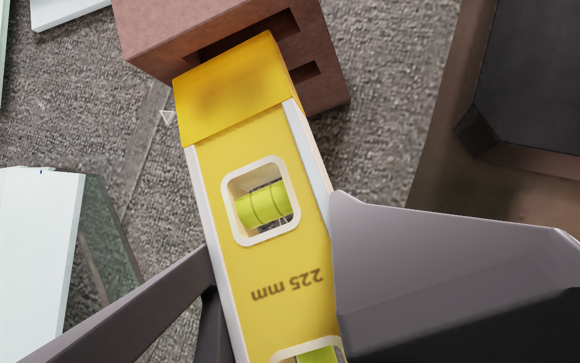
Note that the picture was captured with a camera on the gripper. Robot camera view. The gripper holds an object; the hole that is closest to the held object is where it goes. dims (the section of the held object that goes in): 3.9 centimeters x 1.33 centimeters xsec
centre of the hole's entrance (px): [242, 44]
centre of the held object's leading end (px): [223, 60]
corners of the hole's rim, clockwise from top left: [181, 58], [289, 7], [300, 31], [203, 75]
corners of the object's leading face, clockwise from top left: [171, 78], [268, 28], [276, 42], [184, 89]
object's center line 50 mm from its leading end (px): [263, 187]
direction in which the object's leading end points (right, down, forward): [-0.31, -0.90, 0.31]
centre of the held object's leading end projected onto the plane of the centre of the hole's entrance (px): [220, 50]
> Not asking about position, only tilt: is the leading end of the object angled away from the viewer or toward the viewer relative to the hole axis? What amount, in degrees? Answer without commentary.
away, 8°
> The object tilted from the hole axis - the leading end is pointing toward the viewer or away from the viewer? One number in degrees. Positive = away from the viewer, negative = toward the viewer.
8
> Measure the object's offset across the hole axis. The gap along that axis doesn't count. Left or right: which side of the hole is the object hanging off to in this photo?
left
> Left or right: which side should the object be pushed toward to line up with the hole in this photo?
right
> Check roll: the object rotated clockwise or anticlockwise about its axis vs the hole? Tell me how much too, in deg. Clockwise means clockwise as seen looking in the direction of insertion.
clockwise, 1°
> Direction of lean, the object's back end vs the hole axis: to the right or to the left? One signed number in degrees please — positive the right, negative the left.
1
